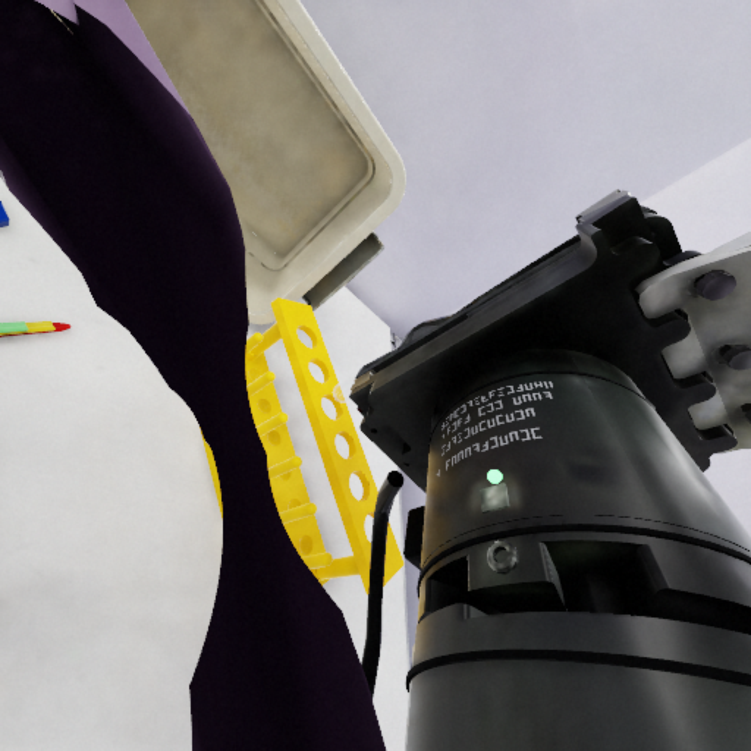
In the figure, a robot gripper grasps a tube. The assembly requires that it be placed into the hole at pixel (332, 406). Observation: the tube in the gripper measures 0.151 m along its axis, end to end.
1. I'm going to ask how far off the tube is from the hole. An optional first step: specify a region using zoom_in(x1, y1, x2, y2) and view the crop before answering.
zoom_in(220, 310, 370, 460)
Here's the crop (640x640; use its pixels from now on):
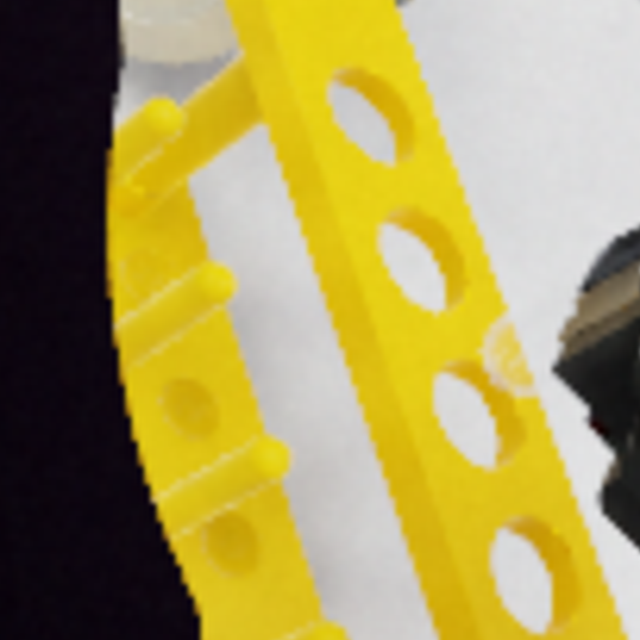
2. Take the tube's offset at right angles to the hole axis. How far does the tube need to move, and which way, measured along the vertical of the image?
5.4 mm toward the bottom
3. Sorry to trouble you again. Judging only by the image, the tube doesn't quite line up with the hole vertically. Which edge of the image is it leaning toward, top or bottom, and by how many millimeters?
Top, 5.4 mm
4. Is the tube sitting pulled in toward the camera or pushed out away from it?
Pulled in toward the camera, 11.2 mm.
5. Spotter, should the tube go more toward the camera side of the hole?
No
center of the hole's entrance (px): [481, 412]
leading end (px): [496, 370]
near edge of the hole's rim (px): [446, 431]
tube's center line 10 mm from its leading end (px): [536, 346]
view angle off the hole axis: 51°
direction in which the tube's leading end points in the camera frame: [-0.74, 0.44, 0.51]
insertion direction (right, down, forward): [-0.76, 0.42, 0.50]
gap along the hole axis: 16.7 mm
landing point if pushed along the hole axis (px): [431, 405]
